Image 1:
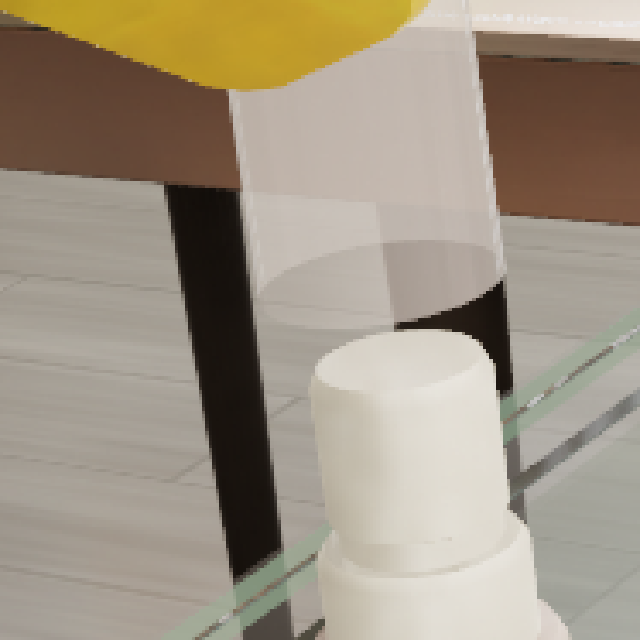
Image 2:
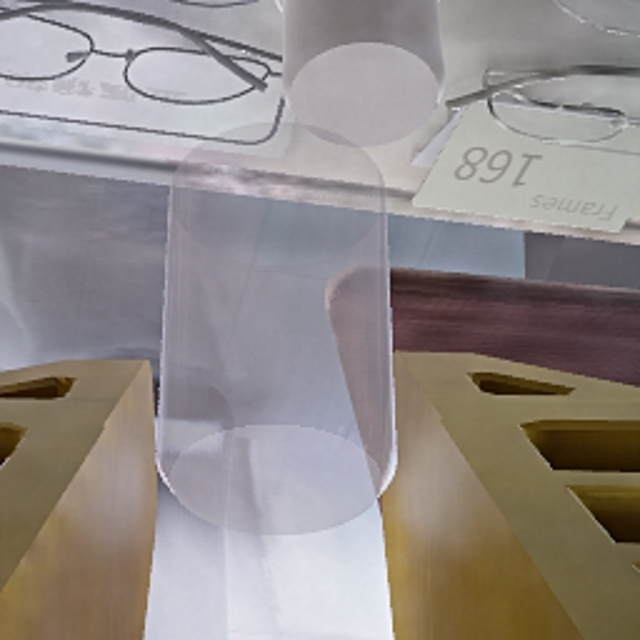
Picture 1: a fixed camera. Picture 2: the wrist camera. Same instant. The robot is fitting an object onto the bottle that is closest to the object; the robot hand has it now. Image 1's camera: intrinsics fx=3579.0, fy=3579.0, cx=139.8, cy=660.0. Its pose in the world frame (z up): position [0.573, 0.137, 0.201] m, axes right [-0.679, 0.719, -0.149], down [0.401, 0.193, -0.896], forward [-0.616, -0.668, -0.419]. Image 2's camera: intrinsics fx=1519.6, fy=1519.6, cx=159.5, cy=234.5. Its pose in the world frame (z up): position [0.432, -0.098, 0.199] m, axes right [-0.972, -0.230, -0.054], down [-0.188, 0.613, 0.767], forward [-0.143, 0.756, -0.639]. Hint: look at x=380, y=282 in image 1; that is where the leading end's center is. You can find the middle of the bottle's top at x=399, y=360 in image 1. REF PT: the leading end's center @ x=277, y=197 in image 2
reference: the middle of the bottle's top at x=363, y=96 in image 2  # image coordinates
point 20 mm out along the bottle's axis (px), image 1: x=363, y=79
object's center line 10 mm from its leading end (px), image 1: x=360, y=137
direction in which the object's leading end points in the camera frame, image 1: [0.16, 0.90, 0.41]
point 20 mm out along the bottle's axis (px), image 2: x=372, y=300
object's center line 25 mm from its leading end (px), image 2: x=275, y=481
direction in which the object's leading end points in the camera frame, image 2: [0.05, -0.76, 0.65]
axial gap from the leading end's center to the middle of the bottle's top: 8.2 mm
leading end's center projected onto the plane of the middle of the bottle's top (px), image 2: x=277, y=120
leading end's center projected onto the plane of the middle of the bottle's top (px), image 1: x=395, y=399
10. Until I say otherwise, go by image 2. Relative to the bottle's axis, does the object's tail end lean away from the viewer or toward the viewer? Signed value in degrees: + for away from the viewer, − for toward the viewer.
-0.6
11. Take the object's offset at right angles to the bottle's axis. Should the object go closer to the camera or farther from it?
Closer
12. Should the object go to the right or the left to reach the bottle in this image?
The right
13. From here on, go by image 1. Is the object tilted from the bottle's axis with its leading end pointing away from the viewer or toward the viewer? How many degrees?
toward, 0.3°
